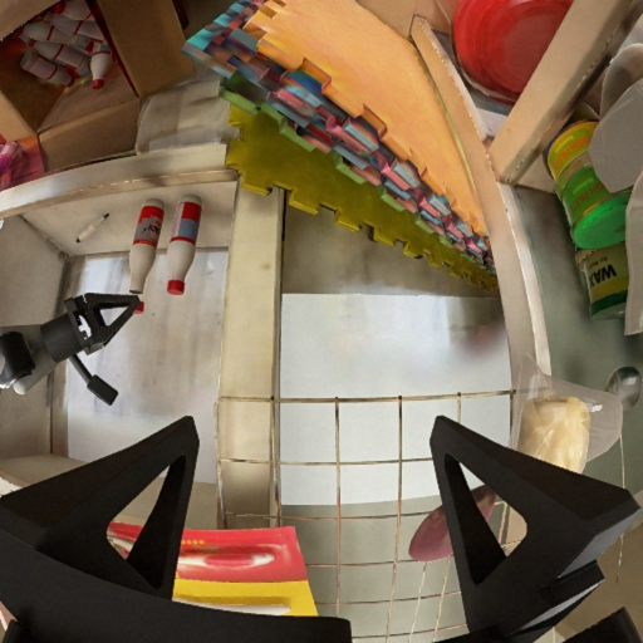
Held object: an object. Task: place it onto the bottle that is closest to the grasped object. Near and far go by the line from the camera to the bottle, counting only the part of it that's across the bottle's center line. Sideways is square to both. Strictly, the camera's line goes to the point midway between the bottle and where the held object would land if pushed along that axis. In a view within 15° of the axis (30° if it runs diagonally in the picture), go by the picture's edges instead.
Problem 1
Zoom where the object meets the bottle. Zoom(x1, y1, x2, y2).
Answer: zoom(60, 230, 190, 360)
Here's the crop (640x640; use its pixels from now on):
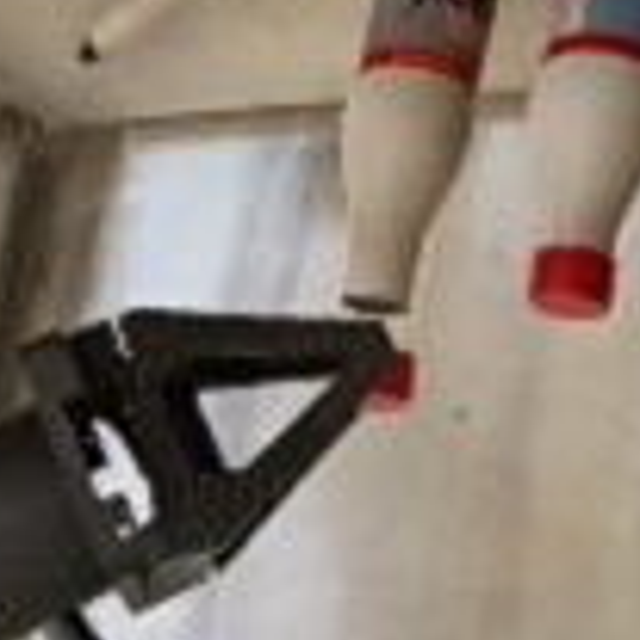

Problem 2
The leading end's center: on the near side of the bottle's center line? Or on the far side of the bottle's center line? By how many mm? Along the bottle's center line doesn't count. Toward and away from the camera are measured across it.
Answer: Unclear from this view: probably between 17.0 mm to the near side and 9.0 mm to the far side. I'd look again from closer, or from another side.

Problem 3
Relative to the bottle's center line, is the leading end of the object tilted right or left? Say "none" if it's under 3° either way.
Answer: Left

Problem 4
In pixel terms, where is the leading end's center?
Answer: (374, 355)

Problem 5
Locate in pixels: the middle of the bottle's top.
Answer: (374, 306)

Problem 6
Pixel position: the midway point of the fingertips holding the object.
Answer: (387, 351)

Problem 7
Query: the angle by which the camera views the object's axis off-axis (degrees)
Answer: 76

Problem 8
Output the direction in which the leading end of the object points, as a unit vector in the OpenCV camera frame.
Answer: [-0.09, -0.98, 0.17]

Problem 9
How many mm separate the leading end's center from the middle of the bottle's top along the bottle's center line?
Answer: 14.1 mm

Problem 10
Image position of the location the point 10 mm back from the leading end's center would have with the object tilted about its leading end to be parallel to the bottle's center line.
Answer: (369, 389)

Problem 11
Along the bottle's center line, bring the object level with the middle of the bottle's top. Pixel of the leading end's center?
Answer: (382, 309)

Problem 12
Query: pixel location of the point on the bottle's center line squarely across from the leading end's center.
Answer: (367, 352)
